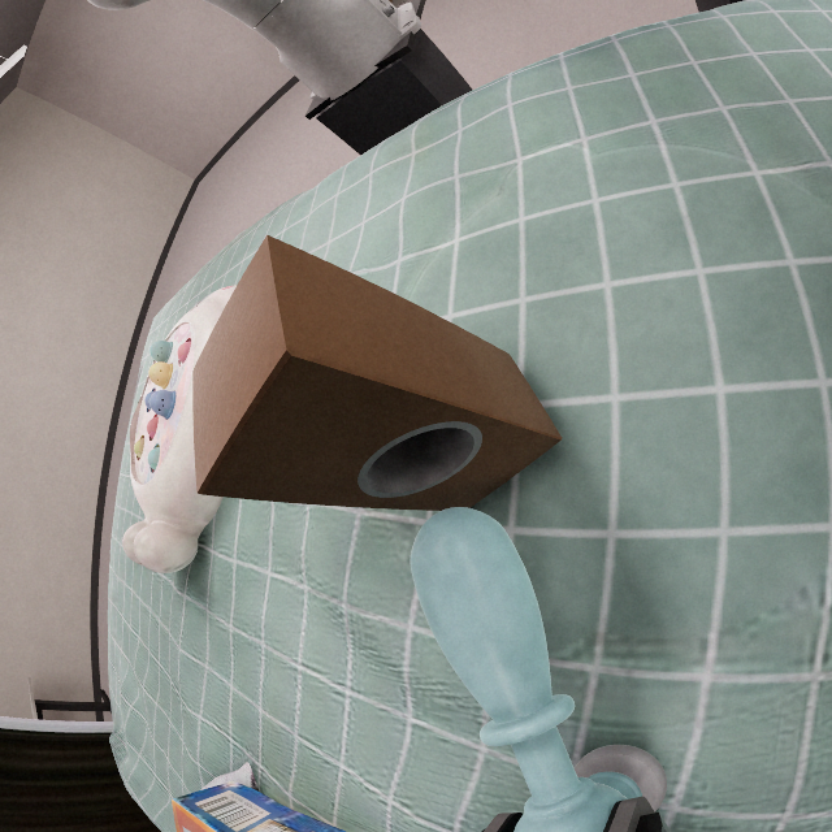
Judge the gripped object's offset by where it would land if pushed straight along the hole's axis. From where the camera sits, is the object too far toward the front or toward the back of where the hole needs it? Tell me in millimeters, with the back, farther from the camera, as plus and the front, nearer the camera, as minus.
+14.7 mm

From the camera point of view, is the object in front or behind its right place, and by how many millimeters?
Behind, 14.7 mm
